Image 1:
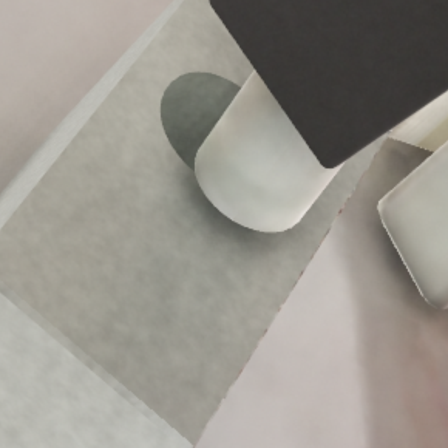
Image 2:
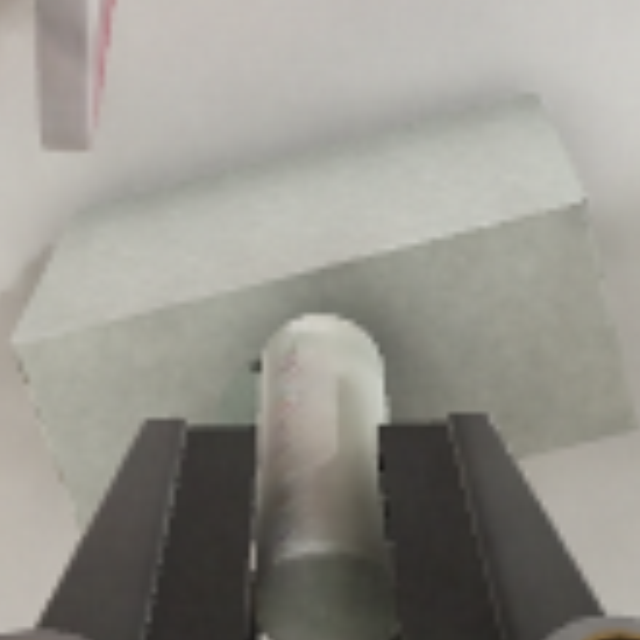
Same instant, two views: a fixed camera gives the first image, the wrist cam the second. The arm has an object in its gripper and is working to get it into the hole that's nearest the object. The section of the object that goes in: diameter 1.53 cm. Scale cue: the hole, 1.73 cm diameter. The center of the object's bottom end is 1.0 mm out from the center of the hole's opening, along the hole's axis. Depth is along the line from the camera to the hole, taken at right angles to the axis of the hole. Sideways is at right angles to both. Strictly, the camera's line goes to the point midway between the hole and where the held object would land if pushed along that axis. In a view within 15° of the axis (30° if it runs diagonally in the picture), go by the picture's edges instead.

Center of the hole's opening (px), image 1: (220, 130)
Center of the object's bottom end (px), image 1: (244, 190)
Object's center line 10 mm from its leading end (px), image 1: (281, 140)
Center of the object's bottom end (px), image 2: (321, 361)
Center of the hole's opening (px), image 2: (286, 417)
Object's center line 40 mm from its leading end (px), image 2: (319, 567)
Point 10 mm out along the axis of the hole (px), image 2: (283, 453)
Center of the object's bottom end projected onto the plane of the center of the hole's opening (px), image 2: (321, 358)
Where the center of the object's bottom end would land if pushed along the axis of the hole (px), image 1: (240, 194)

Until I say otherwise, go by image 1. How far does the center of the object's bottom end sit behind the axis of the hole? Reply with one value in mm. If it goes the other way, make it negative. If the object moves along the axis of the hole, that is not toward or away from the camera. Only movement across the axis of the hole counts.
-5.5

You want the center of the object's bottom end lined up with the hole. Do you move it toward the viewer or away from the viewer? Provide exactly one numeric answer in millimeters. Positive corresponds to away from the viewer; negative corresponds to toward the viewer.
5.5

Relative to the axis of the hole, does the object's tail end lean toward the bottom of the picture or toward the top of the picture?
Up

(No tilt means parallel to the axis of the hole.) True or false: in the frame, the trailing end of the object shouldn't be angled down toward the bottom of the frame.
False
